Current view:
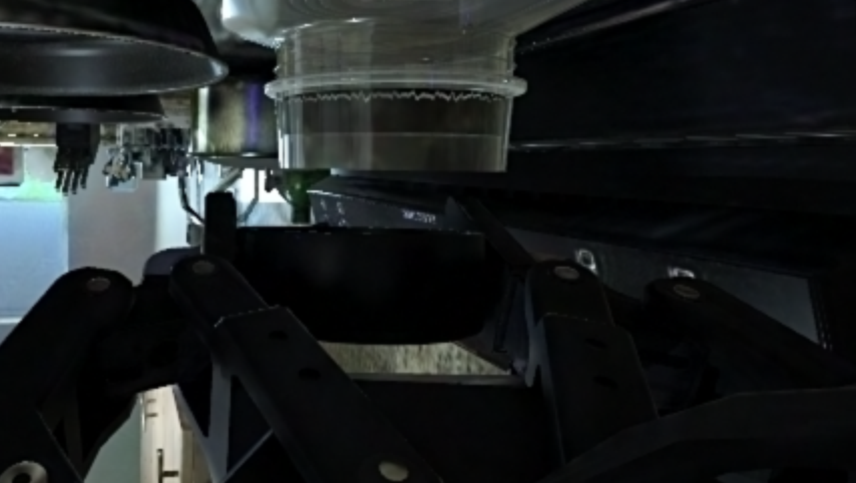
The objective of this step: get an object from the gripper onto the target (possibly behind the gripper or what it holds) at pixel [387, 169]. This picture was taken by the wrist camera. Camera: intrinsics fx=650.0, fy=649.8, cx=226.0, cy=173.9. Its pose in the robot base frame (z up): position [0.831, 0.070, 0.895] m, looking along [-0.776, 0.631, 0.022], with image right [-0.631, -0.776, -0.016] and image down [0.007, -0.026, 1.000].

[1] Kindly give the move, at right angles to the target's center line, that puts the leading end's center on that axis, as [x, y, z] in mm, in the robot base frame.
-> [-3.8, -6.1, 0.0]
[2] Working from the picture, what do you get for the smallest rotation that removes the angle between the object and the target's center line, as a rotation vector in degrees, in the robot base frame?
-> [-3, -3, 0]
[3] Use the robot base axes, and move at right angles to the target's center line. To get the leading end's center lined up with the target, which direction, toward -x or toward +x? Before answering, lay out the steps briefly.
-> Move to the right ≈ 7.2 mm, along [-0.45, -0.89, 0.00]
Move away from the viewer ≈ 0.7 mm, along [-0.89, 0.45, 0.00]
x: 7.2 × -0.45 + 0.7 × -0.89 = -3.9 mm
Final answer: -x
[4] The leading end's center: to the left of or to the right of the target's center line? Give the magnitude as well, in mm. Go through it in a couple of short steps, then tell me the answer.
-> Leading end at (353, 229), target at (387, 169)
Gap along the axis ≈ 13.8 mm
Pushed straight on, it lands at (355, 168)
Its miss has a component of 32.7 px to the left
Scale that way ≈ 4.57 px/mm
Offset = 32.7 / 4.57 = 7.2 mm
Final answer: 7.2 mm left
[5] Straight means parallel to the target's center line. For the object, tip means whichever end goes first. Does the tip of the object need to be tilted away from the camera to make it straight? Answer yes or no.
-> no
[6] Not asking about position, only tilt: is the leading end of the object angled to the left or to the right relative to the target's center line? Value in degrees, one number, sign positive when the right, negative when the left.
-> -1
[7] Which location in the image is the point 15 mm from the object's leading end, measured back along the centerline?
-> (353, 296)
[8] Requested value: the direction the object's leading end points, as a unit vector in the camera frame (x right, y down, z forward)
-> [0.02, -1.00, 0.05]
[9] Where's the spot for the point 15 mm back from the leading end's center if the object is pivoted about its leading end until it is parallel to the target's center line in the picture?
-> (352, 295)
